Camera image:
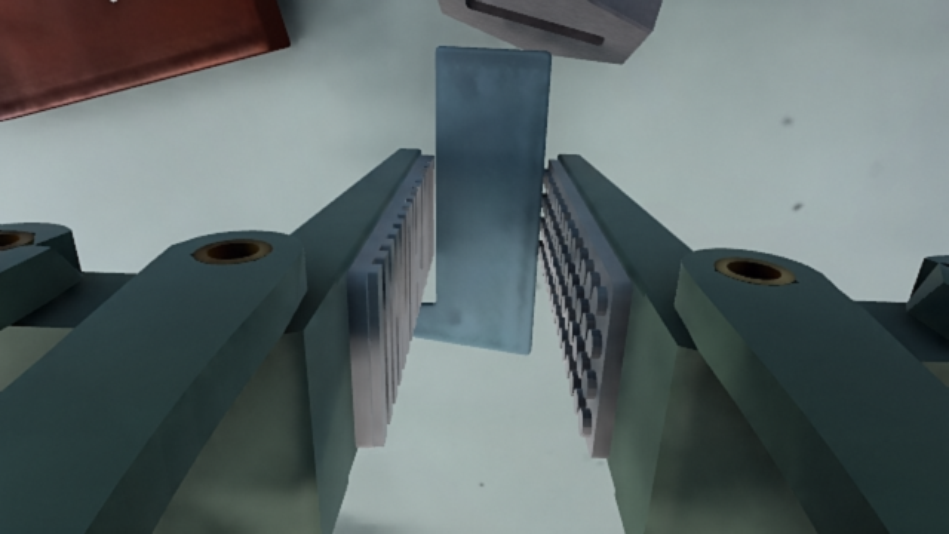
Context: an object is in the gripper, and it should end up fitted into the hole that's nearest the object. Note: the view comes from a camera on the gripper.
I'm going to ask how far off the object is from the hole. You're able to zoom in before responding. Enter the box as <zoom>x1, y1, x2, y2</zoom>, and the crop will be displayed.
<zoom>180, 0, 660, 480</zoom>
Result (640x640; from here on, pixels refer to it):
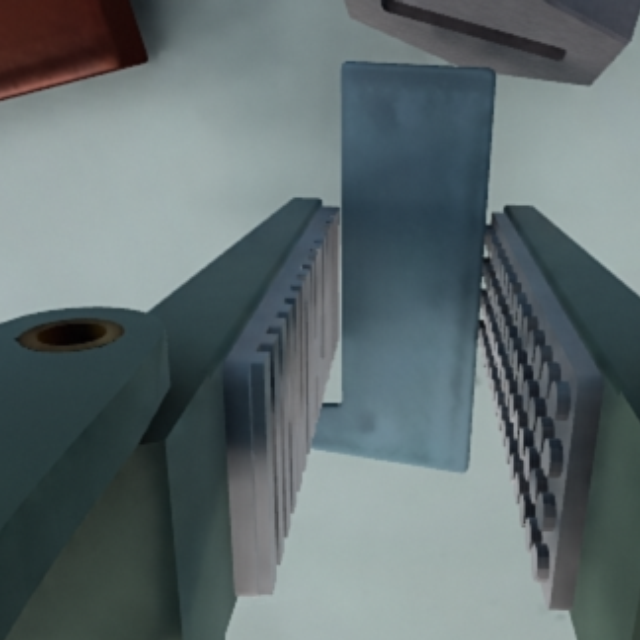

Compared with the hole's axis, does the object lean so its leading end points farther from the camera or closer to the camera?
closer

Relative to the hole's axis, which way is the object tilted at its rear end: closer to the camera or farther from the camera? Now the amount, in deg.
13° farther

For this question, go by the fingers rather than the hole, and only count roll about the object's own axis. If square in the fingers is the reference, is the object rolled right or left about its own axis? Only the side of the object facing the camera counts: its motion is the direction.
left

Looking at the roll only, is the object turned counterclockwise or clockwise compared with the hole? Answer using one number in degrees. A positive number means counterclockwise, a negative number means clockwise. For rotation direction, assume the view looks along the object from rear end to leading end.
8

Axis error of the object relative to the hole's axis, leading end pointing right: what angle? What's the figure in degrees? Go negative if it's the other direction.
-12

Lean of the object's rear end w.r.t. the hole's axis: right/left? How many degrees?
12° right
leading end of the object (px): [418, 62]
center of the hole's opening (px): [473, 30]
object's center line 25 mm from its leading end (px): [405, 233]
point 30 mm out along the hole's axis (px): [414, 232]
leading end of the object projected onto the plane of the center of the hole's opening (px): [431, 16]
